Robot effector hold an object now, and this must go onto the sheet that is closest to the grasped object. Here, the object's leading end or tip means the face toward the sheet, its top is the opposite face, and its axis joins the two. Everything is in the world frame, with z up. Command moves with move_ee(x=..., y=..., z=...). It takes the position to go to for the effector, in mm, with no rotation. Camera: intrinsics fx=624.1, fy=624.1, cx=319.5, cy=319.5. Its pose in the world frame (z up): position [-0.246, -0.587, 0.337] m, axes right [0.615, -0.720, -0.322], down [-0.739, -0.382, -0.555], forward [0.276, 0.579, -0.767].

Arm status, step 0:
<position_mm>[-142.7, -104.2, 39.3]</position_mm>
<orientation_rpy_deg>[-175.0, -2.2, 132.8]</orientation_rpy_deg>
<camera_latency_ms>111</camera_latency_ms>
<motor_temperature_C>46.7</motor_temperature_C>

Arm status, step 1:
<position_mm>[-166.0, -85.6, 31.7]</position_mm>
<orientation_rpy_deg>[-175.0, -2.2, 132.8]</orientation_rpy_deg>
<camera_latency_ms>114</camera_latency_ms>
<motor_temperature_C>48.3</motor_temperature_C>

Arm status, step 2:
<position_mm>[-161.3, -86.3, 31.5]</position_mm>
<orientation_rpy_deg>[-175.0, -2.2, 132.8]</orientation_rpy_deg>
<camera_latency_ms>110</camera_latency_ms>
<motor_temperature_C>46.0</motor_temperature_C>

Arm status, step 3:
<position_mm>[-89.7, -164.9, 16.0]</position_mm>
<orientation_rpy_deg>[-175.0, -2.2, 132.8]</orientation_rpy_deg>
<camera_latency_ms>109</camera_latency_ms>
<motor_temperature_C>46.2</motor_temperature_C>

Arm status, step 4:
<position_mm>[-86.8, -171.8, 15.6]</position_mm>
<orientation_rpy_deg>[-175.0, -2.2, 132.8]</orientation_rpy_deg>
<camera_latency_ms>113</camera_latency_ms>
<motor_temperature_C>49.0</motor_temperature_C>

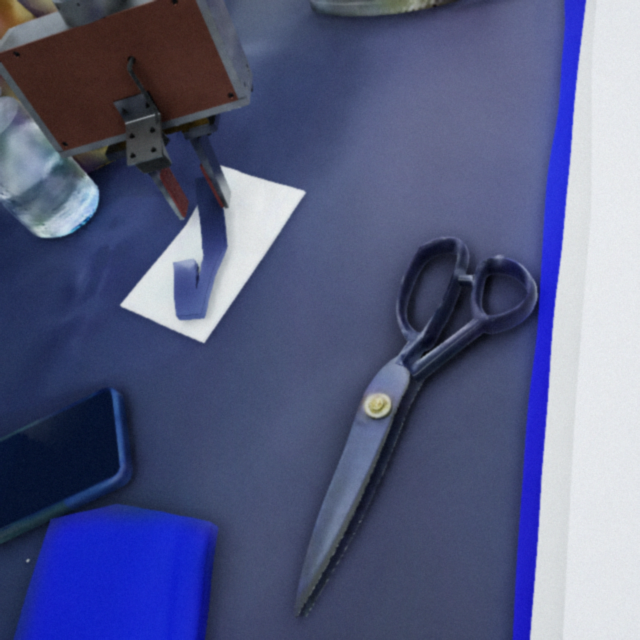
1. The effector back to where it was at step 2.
move_ee(x=-161.3, y=-86.3, z=31.5)
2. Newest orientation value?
[-175.0, -2.2, 132.8]
